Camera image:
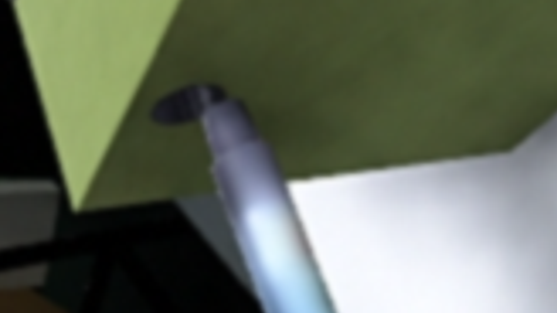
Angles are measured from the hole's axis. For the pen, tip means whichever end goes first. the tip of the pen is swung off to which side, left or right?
left
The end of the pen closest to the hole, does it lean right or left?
It leans left.
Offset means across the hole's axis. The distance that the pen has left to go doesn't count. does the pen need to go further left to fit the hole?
yes
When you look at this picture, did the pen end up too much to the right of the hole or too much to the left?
right
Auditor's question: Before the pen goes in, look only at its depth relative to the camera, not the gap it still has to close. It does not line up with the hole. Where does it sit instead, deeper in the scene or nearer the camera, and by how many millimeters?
Nearer the camera, 2.3 mm
